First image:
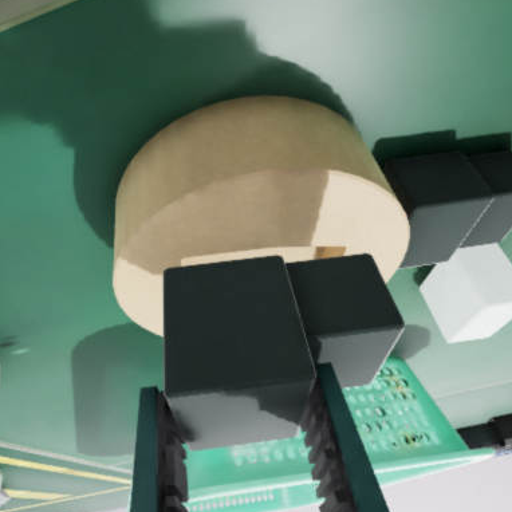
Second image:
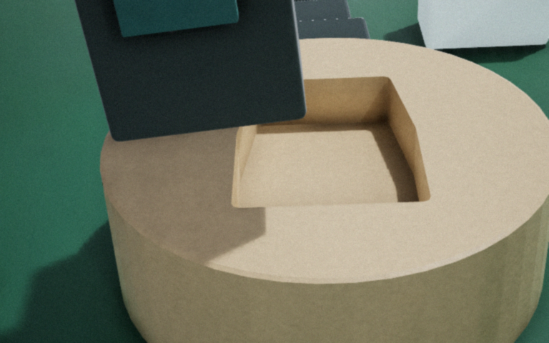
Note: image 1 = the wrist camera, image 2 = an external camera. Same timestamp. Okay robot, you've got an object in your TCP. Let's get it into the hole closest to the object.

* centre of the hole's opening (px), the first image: (262, 284)
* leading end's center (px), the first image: (266, 300)
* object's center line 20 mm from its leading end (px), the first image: (279, 354)
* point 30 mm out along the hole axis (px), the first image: (277, 348)
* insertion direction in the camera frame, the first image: [-0.14, -0.81, 0.57]
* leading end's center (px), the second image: (212, 68)
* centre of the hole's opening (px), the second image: (326, 135)
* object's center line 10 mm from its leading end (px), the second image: (205, 33)
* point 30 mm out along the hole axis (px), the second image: (324, 36)
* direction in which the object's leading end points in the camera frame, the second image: [0.13, 0.81, 0.57]
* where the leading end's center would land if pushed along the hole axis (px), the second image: (220, 149)
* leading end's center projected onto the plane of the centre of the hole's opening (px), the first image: (253, 242)
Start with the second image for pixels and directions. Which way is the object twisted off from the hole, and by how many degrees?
Counterclockwise, 2°
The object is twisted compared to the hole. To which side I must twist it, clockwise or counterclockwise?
Clockwise
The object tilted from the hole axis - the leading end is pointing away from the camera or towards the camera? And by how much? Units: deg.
1° away
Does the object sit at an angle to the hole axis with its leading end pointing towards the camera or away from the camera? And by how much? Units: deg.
1° away
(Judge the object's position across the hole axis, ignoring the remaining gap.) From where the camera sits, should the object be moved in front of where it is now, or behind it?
behind
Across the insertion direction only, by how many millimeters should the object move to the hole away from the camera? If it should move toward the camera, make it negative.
+4.3 mm
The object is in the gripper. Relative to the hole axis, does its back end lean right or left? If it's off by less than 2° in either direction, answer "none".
left
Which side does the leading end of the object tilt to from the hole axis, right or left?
right
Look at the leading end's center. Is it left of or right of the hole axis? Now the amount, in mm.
29.2 mm left
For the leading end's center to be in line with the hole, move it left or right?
right
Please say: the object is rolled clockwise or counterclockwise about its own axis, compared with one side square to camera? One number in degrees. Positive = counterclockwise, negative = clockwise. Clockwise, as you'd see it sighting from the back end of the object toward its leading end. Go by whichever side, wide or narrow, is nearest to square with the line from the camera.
-7
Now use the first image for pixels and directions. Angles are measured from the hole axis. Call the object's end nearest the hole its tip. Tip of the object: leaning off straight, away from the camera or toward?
Away
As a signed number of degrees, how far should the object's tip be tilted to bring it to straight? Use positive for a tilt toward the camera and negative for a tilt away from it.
+5°
